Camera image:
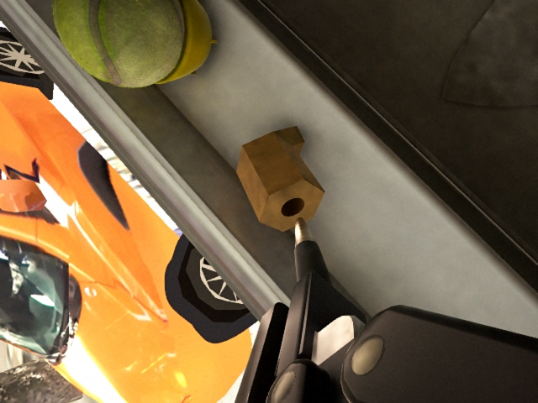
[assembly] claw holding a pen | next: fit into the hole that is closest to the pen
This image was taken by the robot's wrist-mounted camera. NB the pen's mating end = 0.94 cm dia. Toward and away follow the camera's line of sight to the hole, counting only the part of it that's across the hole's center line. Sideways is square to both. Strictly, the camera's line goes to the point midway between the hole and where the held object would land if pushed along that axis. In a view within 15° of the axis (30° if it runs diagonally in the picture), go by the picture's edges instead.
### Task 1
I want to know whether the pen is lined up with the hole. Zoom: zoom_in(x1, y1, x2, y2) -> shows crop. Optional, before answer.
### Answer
zoom_in(250, 170, 350, 270)
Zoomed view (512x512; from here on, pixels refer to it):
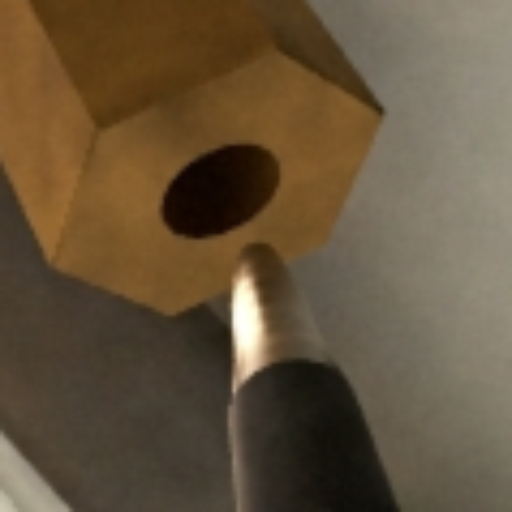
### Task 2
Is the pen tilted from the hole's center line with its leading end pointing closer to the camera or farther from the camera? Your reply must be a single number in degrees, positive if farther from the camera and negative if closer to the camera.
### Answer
24
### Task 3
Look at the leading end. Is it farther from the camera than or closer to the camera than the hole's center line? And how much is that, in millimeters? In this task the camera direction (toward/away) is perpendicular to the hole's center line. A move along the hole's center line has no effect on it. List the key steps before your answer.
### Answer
Leading end at (257, 257), hole at (221, 192)
Gap along the axis ≈ 10.3 mm
Pushed straight in, it lands at (212, 181)
Its miss has a component of 13.8 px closer to the camera
Scale that way ≈ 6.55 px/mm
Offset = 13.8 / 6.55 = 2.1 mm
Answer: 2.1 mm closer
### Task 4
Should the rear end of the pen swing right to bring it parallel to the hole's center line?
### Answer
Yes
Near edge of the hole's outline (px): (200, 156)
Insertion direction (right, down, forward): [-0.35, -0.67, 0.66]
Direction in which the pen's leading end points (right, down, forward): [-0.04, -0.46, 0.88]
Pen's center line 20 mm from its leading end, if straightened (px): (356, 426)
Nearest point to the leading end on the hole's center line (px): (265, 267)
